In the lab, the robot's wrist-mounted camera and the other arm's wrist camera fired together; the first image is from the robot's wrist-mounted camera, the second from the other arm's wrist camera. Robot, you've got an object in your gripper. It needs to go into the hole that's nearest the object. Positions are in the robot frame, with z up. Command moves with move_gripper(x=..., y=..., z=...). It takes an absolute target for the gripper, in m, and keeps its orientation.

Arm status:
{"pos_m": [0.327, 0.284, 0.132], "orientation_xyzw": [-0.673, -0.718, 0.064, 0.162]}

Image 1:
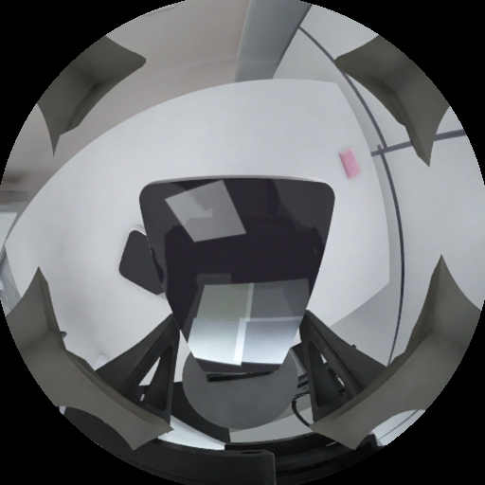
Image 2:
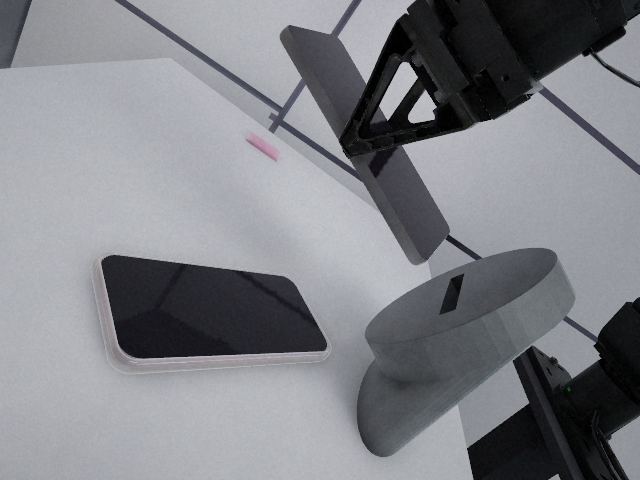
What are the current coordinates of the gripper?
[0.327, 0.284, 0.132]
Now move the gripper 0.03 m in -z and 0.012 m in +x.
move_gripper(x=0.339, y=0.284, z=0.102)
